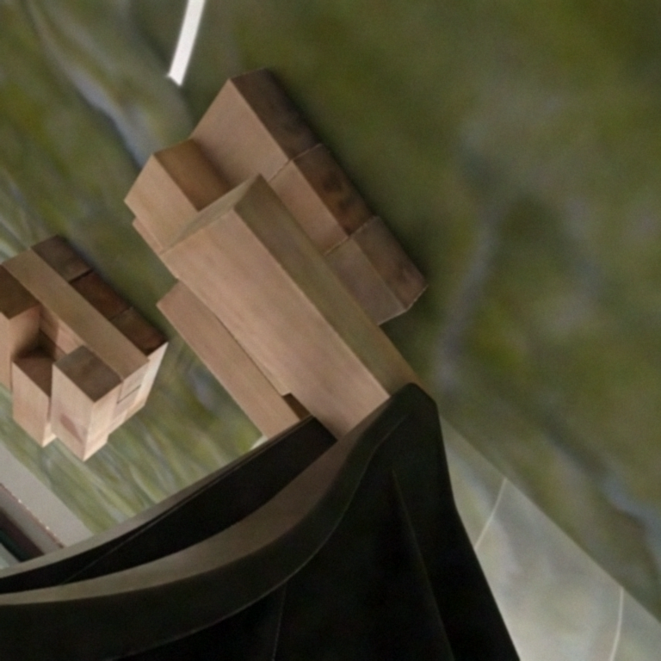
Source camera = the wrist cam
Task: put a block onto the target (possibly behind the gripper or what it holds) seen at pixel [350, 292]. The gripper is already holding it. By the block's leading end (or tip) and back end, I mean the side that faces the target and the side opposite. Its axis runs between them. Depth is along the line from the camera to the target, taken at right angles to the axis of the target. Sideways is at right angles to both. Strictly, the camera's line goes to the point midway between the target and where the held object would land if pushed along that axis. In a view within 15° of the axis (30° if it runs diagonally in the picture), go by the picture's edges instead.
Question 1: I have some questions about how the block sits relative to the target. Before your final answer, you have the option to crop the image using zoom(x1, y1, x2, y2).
zoom(110, 130, 500, 520)
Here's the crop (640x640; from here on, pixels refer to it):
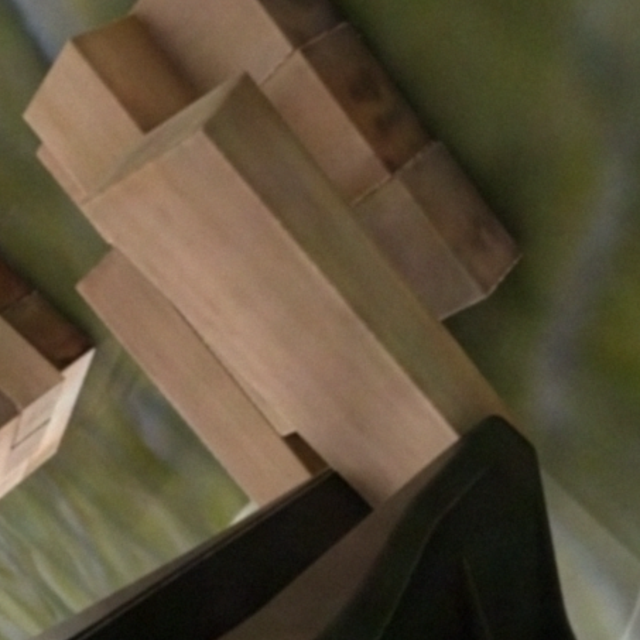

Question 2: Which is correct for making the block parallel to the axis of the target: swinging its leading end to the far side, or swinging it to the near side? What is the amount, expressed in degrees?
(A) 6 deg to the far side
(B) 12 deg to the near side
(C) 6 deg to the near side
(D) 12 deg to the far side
C

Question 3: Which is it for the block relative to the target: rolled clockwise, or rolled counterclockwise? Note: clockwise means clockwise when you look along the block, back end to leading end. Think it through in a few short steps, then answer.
Across its leading end, its midline runs from (182, 109) to (470, 453)
Matched to the target, that would run from (153, 133) to (501, 442)
So it's rolled about 10° clockwise
So: clockwise

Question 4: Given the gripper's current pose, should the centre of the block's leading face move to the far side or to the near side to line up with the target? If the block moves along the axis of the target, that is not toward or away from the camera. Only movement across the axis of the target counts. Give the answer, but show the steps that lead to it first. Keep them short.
Leading end at (345, 303), target at (394, 266)
Gap along the axis ≈ 15.7 mm
Pushed straight on, it lands at (395, 255)
Its miss has a component of 8.7 px to the near side
Scale that way ≈ 4.37 px/mm
Offset = 8.7 / 4.37 = 2.0 mm
So: far side

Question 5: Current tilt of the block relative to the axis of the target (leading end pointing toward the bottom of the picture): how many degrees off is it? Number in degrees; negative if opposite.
-17

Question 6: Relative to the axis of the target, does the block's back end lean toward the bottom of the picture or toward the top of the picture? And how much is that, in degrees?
17 deg down
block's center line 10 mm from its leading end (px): (327, 348)
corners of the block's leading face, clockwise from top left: (126, 146), (246, 67), (532, 438), (413, 466)
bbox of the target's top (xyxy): [307, 172, 490, 346]
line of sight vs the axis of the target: 43 deg
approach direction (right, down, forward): [0.52, -0.53, 0.67]
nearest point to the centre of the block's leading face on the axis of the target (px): (344, 314)
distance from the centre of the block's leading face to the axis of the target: 2.3 mm
